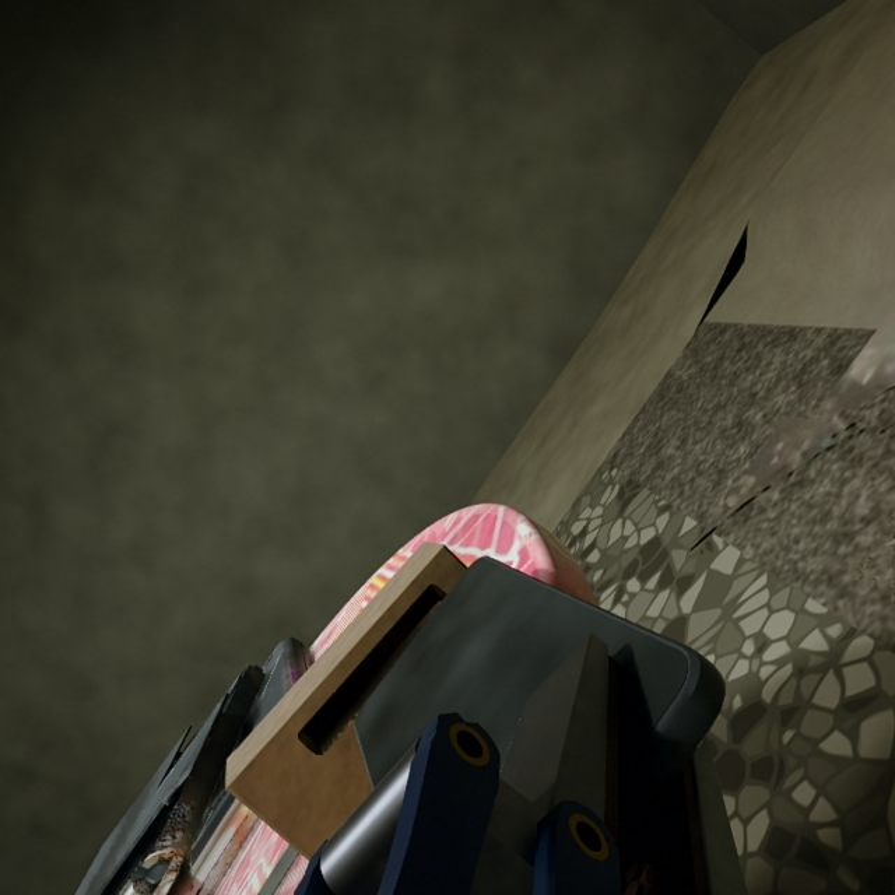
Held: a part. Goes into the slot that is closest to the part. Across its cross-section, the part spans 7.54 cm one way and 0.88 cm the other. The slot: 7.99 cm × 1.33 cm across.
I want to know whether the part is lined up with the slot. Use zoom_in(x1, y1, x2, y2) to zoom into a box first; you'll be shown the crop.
zoom_in(150, 470, 520, 840)
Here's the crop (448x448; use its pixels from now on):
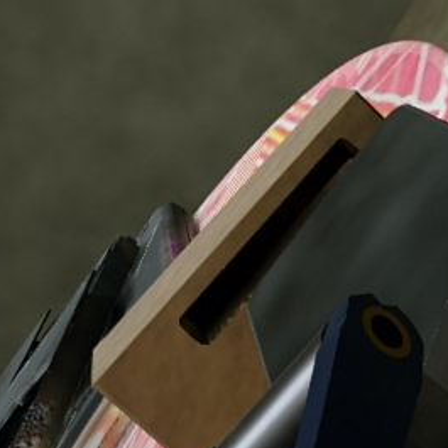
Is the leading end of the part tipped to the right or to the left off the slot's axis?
right
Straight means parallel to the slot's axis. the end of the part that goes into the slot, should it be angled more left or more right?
left
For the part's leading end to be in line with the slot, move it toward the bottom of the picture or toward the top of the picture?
down
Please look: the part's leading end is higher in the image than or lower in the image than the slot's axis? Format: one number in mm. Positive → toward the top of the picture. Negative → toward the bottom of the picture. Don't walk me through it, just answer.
15.3
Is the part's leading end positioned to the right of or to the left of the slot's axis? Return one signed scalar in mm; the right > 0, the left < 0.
11.2
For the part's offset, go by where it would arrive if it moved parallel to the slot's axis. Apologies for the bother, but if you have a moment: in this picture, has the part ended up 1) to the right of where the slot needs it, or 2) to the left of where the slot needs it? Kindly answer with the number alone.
1
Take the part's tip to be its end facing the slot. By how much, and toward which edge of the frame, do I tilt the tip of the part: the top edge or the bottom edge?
4° toward the bottom edge
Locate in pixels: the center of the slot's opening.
x=275, y=239
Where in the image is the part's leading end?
x=332, y=206
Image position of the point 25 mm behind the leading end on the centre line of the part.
x=348, y=226
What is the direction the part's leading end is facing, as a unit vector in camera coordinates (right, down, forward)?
[-0.21, 0.02, 0.98]
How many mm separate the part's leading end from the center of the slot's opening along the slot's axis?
Can't tell exactly when looking along the axis: about 13 to 47 mm. A look from the side would help.
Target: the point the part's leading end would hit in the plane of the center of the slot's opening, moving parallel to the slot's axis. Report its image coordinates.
x=309, y=190
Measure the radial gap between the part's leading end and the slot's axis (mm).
18.9
